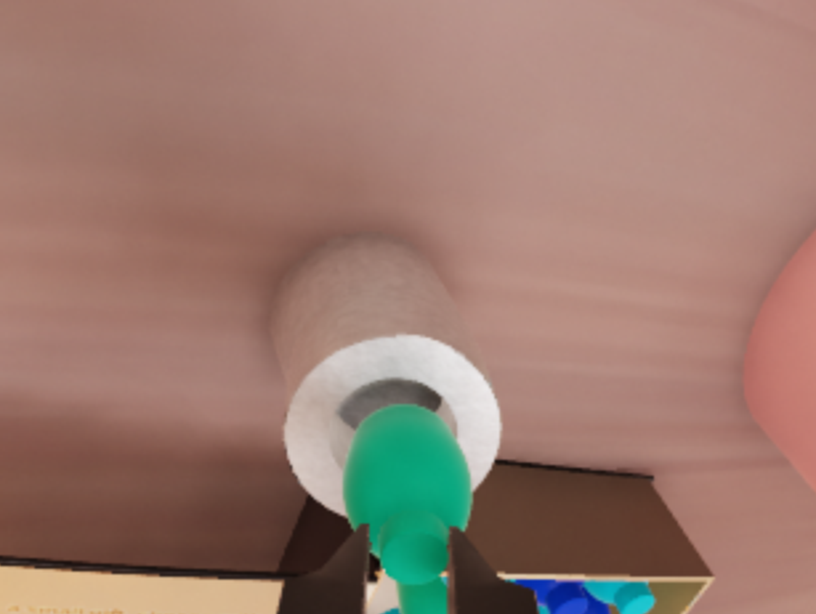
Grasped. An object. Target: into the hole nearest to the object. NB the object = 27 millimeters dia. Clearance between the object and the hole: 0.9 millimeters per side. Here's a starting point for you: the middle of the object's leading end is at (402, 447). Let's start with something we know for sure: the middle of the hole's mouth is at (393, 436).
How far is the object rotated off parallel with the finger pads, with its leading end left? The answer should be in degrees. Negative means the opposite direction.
5
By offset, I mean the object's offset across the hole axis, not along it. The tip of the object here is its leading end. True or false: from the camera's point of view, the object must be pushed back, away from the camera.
False
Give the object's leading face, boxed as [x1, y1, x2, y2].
[350, 401, 454, 489]
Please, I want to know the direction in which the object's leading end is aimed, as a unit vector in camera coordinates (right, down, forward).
[-0.11, -0.44, 0.89]
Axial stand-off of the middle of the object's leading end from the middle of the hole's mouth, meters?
0.000 m
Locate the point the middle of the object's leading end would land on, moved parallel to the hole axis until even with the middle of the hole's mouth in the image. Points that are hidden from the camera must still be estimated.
(402, 446)
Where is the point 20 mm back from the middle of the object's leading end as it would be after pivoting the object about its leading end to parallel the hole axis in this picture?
(409, 496)
